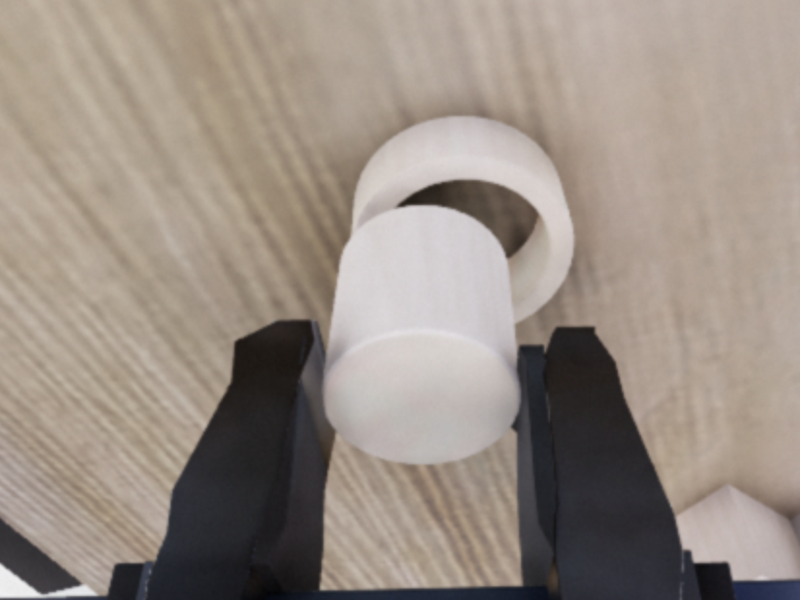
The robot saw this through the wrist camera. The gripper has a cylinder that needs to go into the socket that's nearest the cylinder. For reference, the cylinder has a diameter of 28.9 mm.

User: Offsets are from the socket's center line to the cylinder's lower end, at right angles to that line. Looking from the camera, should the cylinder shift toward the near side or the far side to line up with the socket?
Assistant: Far side

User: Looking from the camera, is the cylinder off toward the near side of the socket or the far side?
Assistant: Near side

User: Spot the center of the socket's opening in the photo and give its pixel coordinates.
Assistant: [463, 256]

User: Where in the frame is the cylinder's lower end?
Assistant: [424, 274]

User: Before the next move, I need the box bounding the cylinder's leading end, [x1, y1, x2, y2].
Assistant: [339, 204, 507, 336]

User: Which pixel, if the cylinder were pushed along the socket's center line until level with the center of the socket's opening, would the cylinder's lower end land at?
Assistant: [423, 244]

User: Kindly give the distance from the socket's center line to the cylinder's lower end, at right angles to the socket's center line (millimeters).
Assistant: 7.8 mm
